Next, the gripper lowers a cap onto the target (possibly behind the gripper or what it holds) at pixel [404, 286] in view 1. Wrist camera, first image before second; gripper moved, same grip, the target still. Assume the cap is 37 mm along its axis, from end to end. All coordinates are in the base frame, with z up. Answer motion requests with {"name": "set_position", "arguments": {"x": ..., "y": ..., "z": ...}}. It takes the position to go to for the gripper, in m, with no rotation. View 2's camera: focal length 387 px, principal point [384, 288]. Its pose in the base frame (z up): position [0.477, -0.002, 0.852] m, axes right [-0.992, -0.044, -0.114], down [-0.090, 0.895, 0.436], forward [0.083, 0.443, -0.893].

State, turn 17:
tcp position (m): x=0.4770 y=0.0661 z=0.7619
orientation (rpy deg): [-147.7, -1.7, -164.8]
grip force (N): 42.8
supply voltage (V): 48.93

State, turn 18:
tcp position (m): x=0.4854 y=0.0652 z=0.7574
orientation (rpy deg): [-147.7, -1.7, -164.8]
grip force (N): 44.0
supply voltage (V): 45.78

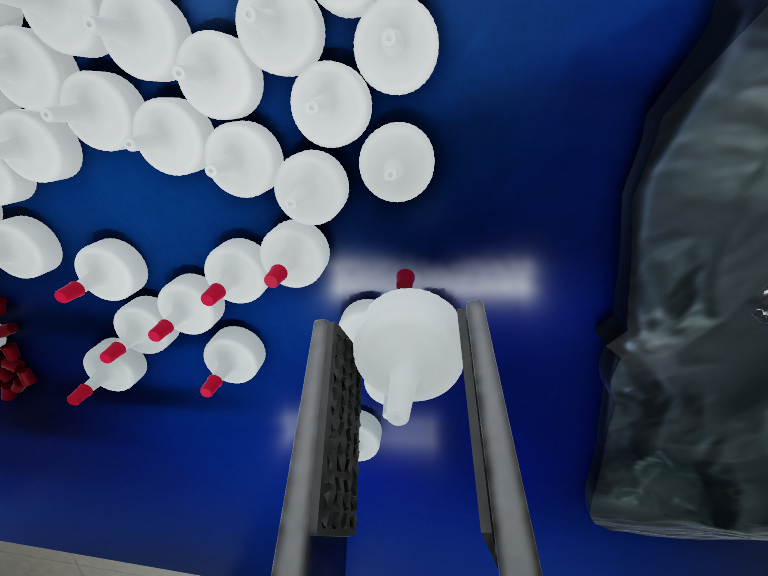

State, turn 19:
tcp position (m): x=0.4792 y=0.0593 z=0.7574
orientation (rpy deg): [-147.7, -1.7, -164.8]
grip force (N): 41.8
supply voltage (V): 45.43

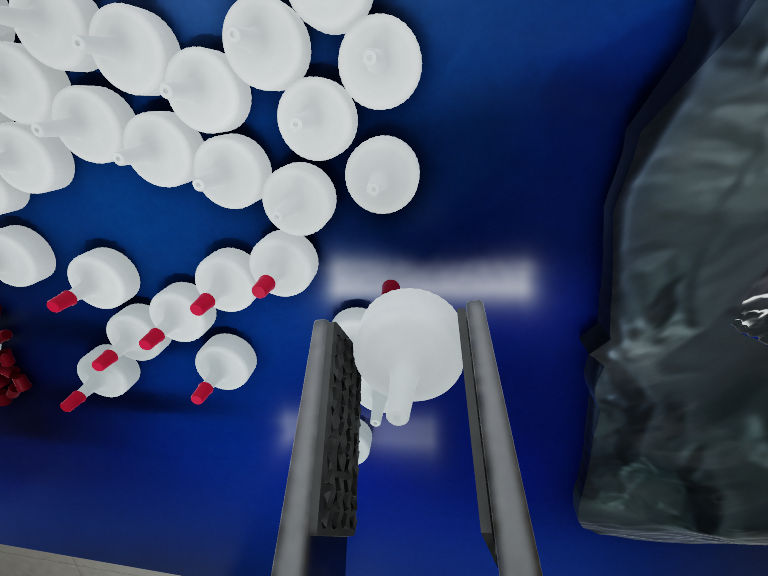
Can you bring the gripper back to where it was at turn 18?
{"name": "set_position", "arguments": {"x": 0.4854, "y": 0.0652, "z": 0.7574}}
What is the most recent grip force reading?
41.8 N
